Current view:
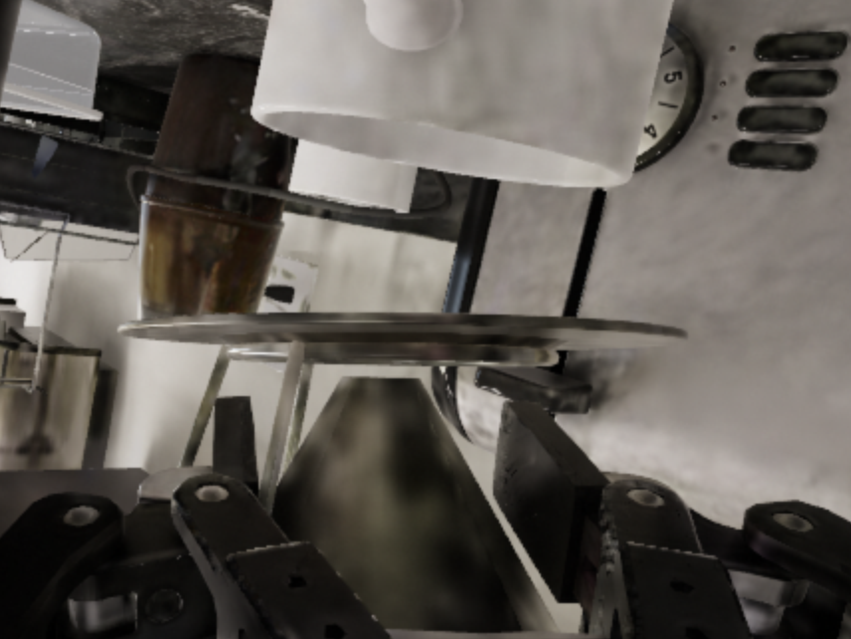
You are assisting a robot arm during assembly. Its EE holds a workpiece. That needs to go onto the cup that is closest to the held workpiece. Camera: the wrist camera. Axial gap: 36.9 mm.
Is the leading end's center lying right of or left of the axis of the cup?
left
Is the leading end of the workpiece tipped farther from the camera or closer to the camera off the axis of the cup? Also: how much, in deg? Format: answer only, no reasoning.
9 degrees farther
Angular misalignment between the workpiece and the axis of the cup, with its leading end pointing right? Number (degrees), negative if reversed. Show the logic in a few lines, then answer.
Leading end at (387, 332)
50 mm back along its center line: (384, 603)
If it were straight, that would be at (333, 580)
The difference has a component of 53.6 px right
At about 5.36 px/mm, that's 53.6 / 5.36 = 10.0 mm
Its back end leans asin(10.0 / 50) = 12° that way, so its leading end points left
So: -12
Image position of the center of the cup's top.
(432, 152)
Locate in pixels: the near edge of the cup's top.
(438, 125)
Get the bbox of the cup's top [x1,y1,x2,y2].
[250, 109, 630, 188]
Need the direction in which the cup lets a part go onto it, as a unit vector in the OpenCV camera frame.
[0.19, -0.97, -0.12]
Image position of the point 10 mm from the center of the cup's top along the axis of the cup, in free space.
(422, 199)
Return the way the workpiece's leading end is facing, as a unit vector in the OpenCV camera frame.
[0.02, -1.00, 0.07]
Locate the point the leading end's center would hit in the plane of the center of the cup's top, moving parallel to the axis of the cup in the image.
(429, 136)
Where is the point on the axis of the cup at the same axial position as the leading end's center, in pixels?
(395, 322)
